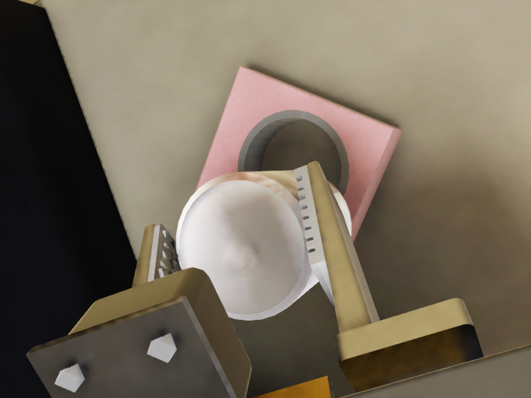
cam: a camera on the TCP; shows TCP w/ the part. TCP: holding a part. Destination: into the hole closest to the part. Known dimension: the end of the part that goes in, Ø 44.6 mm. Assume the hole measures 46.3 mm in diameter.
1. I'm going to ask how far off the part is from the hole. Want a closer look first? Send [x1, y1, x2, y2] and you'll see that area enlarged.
[140, 70, 450, 380]
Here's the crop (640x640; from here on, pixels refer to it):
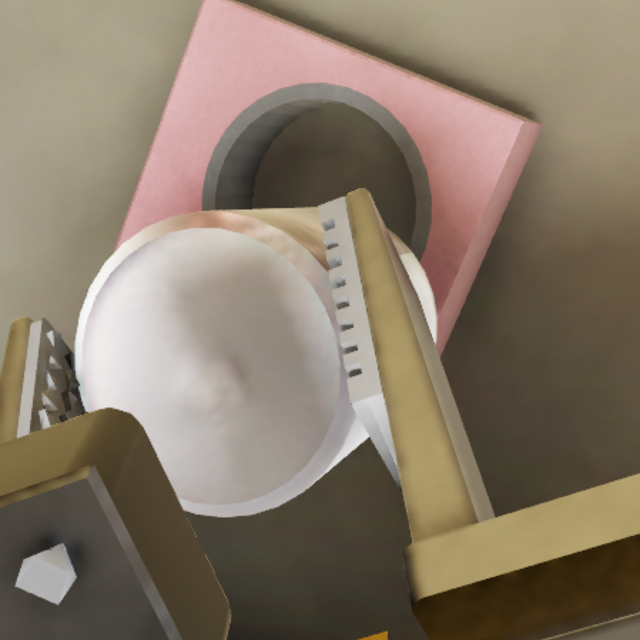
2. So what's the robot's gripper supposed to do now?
Swing the part's back end 4.6° to the far side, pivoting on its leading end. Shift the part 23.3 mm toward the top of the picture and 7.5 mm to the far side. Then push it straight in.
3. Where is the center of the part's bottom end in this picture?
(324, 321)
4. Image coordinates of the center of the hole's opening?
(311, 207)
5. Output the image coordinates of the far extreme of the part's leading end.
(219, 340)
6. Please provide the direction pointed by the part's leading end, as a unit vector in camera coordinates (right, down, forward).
[0.34, -0.06, 0.94]
